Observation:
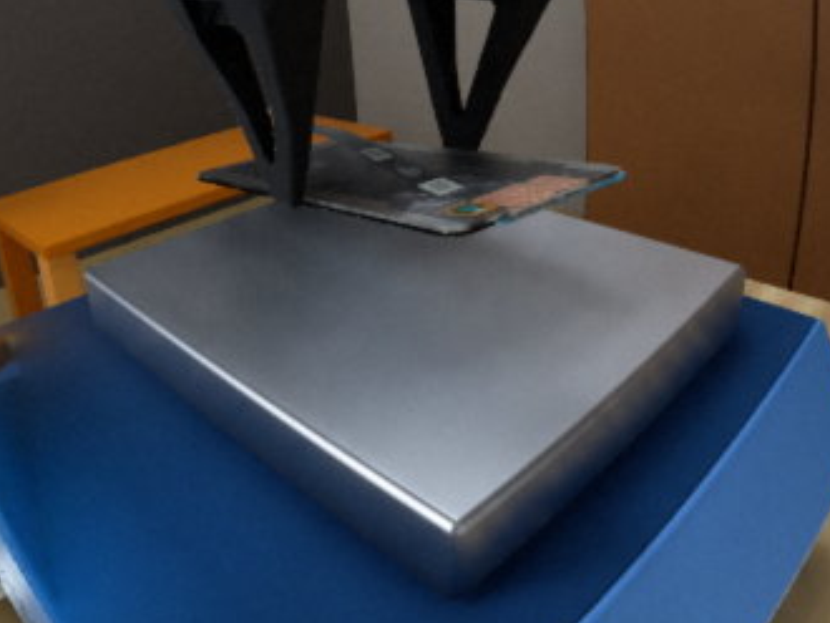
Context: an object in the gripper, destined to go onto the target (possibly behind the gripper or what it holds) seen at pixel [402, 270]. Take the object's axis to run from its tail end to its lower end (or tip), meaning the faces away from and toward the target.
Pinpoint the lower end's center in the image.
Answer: (382,176)

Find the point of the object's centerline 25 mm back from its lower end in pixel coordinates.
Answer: (372,106)

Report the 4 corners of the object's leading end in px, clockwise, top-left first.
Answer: (193,179), (340,142), (633,175), (459,241)

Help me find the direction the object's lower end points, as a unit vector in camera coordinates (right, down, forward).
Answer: [0.16, 0.96, 0.23]

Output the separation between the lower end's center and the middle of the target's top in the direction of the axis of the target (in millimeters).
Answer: 24.3 mm

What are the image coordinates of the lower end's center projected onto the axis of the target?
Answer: (399,201)

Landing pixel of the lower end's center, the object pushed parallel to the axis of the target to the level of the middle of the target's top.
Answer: (386,241)

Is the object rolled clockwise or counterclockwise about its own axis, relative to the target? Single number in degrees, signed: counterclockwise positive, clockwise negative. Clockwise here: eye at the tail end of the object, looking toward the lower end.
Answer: -5

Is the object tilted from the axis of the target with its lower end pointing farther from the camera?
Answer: no

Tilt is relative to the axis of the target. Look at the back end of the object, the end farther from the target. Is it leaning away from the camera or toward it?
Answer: Away

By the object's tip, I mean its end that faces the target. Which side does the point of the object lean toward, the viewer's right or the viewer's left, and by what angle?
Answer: The viewer's right, 4°

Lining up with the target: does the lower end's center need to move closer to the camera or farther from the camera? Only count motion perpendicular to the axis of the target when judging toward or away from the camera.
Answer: closer

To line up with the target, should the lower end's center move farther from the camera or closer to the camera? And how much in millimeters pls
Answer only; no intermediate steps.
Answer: closer, 25.5 mm
